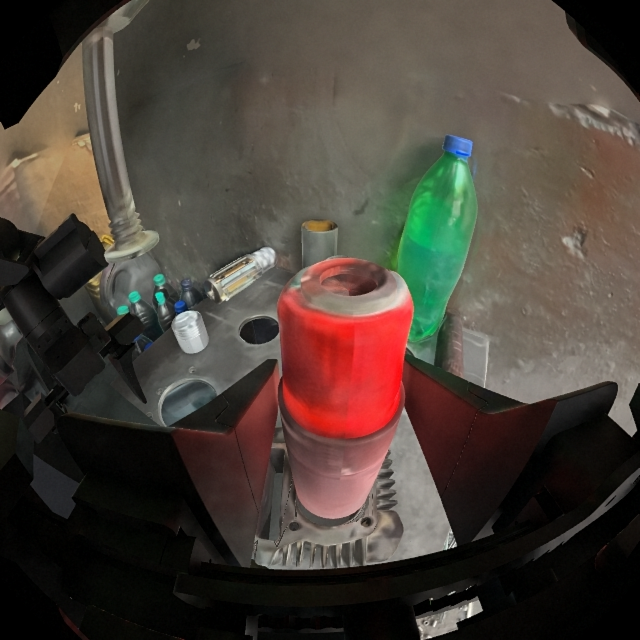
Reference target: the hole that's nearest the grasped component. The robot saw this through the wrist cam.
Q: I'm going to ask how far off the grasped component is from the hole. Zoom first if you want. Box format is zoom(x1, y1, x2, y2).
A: zoom(210, 180, 560, 530)
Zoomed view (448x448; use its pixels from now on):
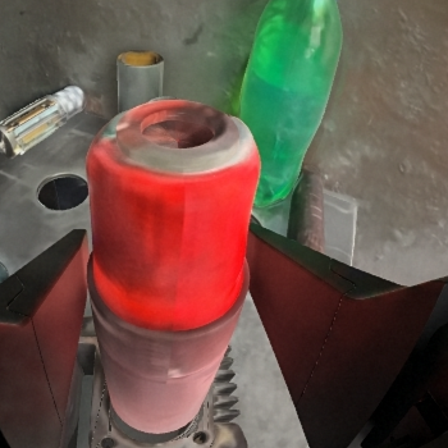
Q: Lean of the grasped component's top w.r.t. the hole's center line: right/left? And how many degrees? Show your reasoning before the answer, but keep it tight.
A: Bottom at x=157, y=390
50 mm back along its center line: x=161, y=343
If it were straight, that would be at x=165, y=357
The difference has a component of 3.1 px left
At about 2.66 px/mm, that's 3.1 / 2.66 = 1.2 mm
Its top leans asin(1.2 / 50) = 1° that way, so its bottom points right
Final answer: 1° left
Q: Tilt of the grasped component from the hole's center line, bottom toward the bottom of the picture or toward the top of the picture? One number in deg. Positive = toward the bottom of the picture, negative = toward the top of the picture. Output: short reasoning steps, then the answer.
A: Bottom at x=157, y=390
50 mm back along its center line: x=161, y=343
If it were straight, that would be at x=165, y=357
The difference has a component of 14.3 px toward the top of the picture
At about 2.41 px/mm, that's 14.3 / 2.41 = 5.9 mm
Its top leans asin(5.9 / 50) = 7° that way, so its bottom points toward the bottom of the picture
Final answer: 7
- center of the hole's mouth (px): x=153, y=403
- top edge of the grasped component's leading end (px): x=155, y=350
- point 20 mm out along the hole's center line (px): x=155, y=395
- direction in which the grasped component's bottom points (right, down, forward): [0.00, 0.81, 0.58]
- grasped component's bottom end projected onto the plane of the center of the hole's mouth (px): x=153, y=403
